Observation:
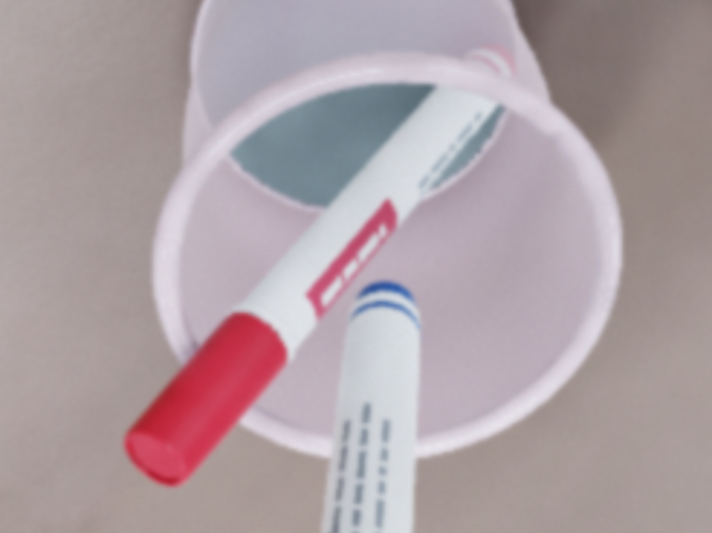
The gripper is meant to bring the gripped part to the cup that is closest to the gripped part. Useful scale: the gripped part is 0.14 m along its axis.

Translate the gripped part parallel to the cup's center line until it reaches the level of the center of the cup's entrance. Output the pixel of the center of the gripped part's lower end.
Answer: (383, 294)
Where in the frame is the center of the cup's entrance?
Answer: (391, 284)
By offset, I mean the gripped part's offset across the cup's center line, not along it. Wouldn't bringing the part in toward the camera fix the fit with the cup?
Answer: Yes
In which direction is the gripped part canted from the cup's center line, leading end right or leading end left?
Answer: Right
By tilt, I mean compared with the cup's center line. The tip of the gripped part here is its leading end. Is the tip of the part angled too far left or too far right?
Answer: Too far right
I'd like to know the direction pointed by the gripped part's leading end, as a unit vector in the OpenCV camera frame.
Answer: [0.05, -0.63, 0.77]
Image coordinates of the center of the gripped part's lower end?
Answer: (385, 305)
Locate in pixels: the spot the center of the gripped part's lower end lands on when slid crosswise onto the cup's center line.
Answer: (393, 295)
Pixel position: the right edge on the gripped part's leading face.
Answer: (415, 302)
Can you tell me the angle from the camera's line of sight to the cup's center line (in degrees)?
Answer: 33 deg
